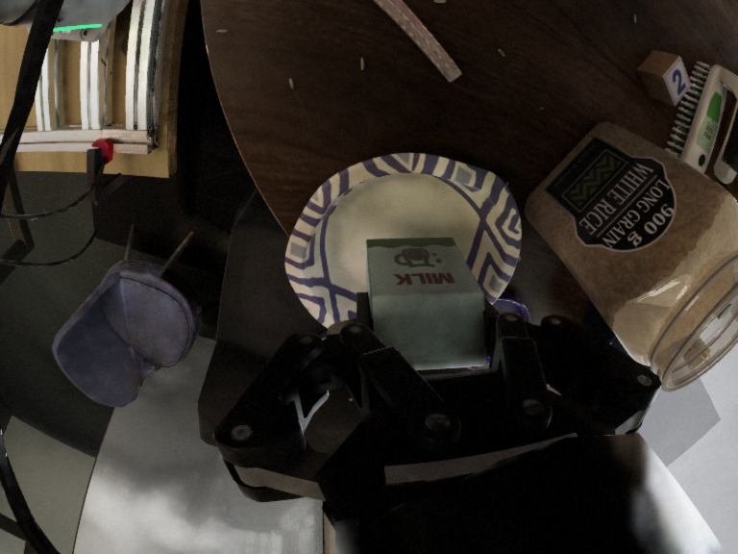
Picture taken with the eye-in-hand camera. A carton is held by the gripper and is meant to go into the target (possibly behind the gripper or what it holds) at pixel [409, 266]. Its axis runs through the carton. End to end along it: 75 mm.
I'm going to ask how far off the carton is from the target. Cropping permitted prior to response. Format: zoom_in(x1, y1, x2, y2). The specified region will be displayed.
zoom_in(230, 140, 610, 520)
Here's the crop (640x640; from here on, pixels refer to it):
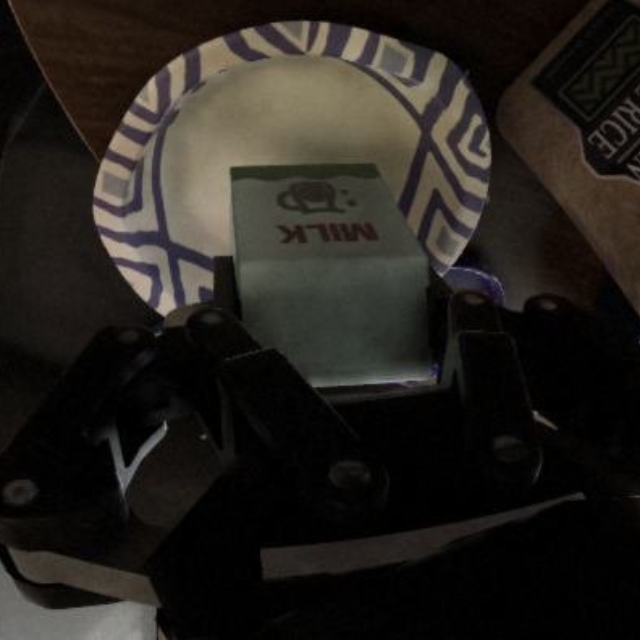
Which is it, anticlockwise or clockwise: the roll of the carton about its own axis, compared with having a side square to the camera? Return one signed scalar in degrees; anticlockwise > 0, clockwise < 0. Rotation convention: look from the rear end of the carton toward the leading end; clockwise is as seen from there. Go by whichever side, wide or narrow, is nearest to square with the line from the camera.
-15.5
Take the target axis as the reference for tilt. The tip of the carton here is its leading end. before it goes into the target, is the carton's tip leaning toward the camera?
no
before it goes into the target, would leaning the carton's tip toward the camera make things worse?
no
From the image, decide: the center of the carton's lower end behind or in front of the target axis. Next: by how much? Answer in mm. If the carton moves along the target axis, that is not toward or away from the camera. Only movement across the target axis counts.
behind, 0.7 mm
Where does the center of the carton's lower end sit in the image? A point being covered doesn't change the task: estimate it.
(298, 223)
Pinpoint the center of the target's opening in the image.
(302, 212)
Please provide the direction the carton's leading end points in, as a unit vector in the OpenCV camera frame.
[-0.05, -0.56, 0.82]
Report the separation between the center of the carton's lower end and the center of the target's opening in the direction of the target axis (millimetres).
4.6 mm
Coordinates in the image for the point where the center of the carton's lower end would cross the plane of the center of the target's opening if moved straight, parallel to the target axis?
(296, 216)
